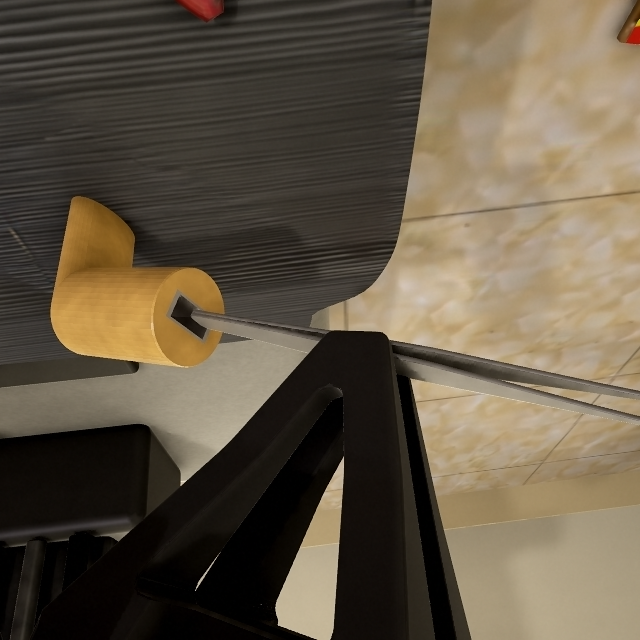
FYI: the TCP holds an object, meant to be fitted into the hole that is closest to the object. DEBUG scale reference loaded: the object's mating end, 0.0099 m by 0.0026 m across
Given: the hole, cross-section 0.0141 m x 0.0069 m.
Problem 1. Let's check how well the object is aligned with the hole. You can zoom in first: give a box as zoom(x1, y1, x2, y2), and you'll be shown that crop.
zoom(110, 250, 280, 420)
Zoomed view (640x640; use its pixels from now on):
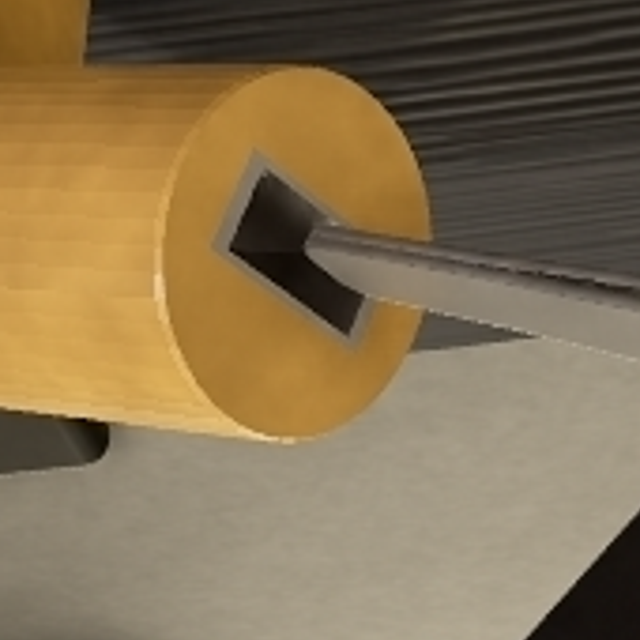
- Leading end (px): [328, 257]
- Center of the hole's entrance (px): [307, 254]
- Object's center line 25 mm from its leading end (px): [580, 307]
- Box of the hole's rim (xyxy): [227, 166, 379, 337]
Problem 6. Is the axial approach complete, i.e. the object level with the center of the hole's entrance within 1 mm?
Yes
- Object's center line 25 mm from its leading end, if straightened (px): [595, 272]
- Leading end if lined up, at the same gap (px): [313, 254]
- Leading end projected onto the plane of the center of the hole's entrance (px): [322, 257]
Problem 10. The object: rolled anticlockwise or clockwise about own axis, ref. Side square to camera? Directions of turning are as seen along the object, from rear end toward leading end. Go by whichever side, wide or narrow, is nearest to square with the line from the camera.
Clockwise
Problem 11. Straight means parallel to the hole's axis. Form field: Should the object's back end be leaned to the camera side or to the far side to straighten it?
The back end should be leaned 3° to the far side.
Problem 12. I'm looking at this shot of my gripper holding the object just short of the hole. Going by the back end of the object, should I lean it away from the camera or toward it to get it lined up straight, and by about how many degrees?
Away from the camera, 3°
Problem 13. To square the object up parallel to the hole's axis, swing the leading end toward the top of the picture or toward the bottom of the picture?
Down
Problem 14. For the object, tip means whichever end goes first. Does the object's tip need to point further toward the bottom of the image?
Yes
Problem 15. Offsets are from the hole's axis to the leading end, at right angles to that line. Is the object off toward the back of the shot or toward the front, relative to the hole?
Toward the back
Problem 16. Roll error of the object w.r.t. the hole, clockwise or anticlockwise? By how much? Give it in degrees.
Clockwise, 2°
